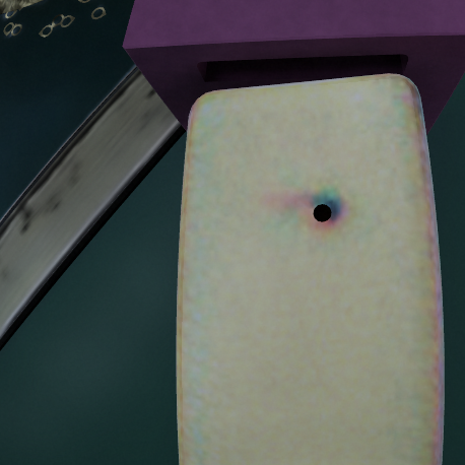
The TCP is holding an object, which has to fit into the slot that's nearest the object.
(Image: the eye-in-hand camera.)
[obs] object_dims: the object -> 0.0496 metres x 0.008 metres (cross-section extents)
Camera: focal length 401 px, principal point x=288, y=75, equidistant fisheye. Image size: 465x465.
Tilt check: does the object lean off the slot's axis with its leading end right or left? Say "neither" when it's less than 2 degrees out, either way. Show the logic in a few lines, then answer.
Leading end at x=301, y=87
50 mm back along its center line: x=305, y=330
If it were straight, that would be at x=303, y=331
The difference has a component of 2.1 px right
At about 5.52 px/mm, that's 2.1 / 5.52 = 0.4 mm
Its back end leans asin(0.4 / 50) = 0° that way
Answer: neither
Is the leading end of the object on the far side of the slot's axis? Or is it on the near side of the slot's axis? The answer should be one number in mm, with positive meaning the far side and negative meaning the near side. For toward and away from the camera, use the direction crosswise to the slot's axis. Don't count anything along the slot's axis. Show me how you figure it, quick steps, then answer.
Leading end at x=301, y=87, slot at x=302, y=68
Gap along the axis ≈ 9.1 mm
Pushed straight in, it lands at x=300, y=52
Its miss has a component of 16.2 px to the near side
Scale that way ≈ 2.24 px/mm
Offset = 16.2 / 2.24 = 7.2 mm
Answer: -7.2
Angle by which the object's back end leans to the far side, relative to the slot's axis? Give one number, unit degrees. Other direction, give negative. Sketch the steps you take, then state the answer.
Leading end at x=301, y=87
50 mm back along its center line: x=305, y=330
If it were straight, that would be at x=303, y=331
The difference has a component of 0.9 px to the far side
At about 0.6 px/mm, that's 0.9 / 0.6 = 1.5 mm
Its back end leans asin(1.5 / 50) = 2° that way, so its leading end points to the near side
Answer: +2
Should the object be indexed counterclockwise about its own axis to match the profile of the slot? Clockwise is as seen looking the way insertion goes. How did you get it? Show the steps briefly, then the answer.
Across its leading end, its midline runs from x=203, y=96 to x=405, y=77
Matched to the slot, that would run from x=200, y=91 to x=404, y=83
So it's rolled about 7° counterclockwise
Answer: no
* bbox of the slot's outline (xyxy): [194, 53, 410, 81]
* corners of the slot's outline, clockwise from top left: x=194, y=62, x=410, y=53, x=403, y=74, x=204, y=81
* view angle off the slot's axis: 59 degrees
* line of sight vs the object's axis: 64 degrees
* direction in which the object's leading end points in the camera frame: [-0.01, -0.88, 0.47]
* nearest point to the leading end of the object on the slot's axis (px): x=303, y=102
